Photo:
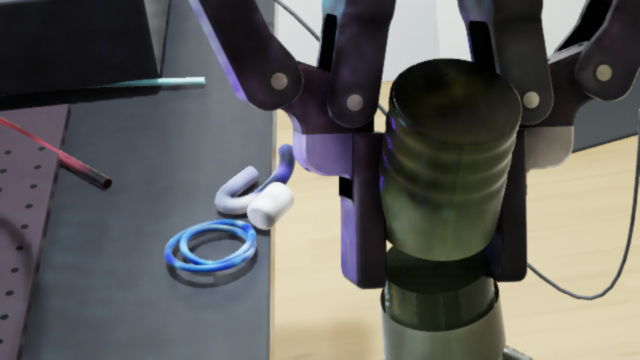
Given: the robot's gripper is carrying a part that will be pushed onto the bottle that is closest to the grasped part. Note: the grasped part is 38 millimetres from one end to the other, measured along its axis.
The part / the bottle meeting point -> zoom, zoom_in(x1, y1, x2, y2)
zoom_in(280, 10, 630, 360)
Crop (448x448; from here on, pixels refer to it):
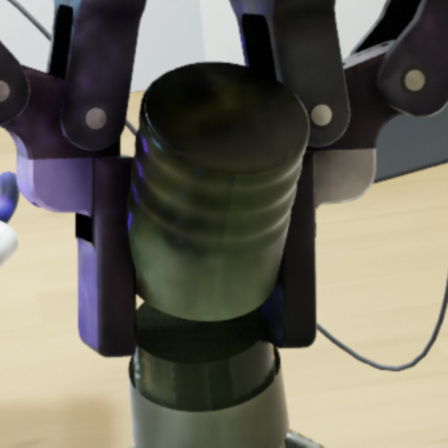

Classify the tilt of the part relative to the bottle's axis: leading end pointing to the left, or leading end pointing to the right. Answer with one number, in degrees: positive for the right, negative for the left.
-12

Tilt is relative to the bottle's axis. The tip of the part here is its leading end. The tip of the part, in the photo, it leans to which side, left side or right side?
left

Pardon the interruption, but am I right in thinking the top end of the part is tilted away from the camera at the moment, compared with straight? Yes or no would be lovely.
No

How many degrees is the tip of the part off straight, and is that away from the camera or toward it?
11°, away from the camera

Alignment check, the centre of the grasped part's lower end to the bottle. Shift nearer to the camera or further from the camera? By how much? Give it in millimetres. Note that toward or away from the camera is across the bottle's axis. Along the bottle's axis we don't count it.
Further, 2.1 mm

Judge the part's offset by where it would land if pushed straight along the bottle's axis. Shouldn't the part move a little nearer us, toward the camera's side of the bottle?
No
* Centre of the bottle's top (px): (199, 321)
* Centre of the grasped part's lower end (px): (197, 263)
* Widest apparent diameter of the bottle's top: 139 px
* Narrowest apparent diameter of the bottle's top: 82 px
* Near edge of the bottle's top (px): (203, 363)
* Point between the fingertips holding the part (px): (196, 345)
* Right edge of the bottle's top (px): (270, 314)
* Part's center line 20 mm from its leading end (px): (212, 186)
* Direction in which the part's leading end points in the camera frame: [-0.09, 0.72, 0.69]
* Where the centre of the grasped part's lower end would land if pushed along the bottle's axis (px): (204, 327)
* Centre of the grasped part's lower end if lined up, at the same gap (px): (193, 257)
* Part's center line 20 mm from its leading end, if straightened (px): (188, 174)
